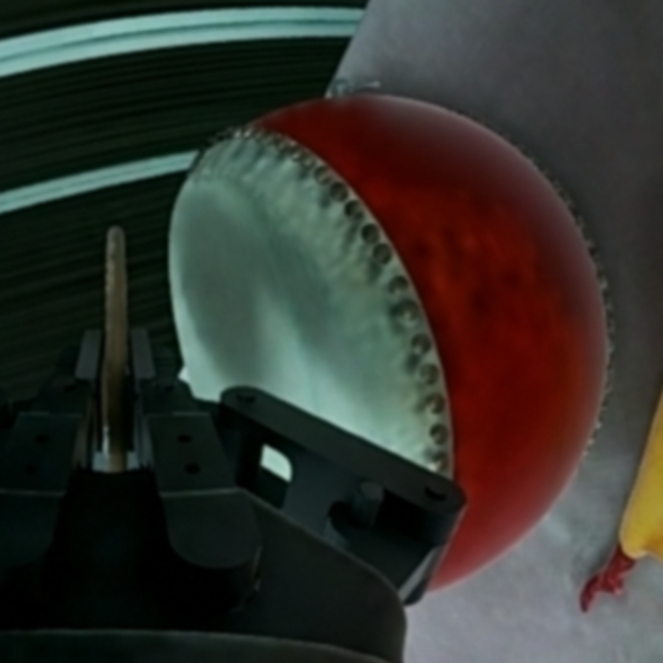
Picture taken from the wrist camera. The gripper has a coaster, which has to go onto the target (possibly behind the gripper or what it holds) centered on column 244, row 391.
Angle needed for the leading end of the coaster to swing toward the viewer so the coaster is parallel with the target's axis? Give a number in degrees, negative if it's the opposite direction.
-4
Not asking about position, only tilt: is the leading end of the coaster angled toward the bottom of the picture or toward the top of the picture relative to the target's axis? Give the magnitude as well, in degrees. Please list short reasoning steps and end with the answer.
Leading end at (123, 423)
10 mm back along its center line: (98, 424)
If it were straight, that would be at (99, 430)
The difference has a component of 7.0 px toward the top of the picture
At about 2.46 px/mm, that's 7.0 / 2.46 = 2.8 mm
Its rear end leans asin(2.8 / 10) = 16° that way, so its leading end points toward the bottom of the picture
Final answer: 16° down
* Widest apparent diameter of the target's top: 444 px
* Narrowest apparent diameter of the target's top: 165 px
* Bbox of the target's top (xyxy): [168, 171, 378, 594]
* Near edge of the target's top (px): (354, 353)
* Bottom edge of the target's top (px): (302, 588)
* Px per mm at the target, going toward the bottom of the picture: 2.3
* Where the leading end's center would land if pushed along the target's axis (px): (244, 385)
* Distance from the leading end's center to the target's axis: 3.8 mm
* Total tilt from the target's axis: 17°
